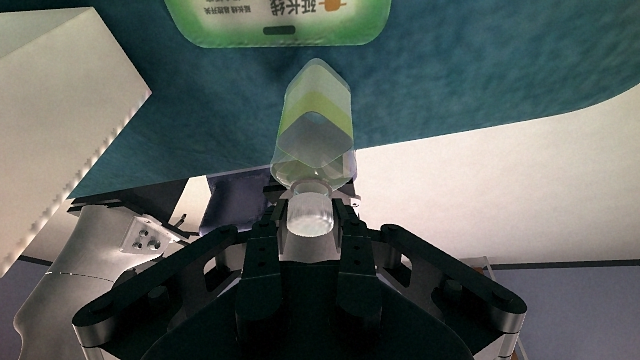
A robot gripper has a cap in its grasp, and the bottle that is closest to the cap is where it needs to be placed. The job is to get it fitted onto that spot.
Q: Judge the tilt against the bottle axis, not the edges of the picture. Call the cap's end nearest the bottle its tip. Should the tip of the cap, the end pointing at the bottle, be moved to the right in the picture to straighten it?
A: Yes
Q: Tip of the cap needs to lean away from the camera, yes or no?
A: No
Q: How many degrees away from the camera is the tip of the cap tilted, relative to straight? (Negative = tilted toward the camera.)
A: 4°
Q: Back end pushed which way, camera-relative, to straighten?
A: Away from the camera.
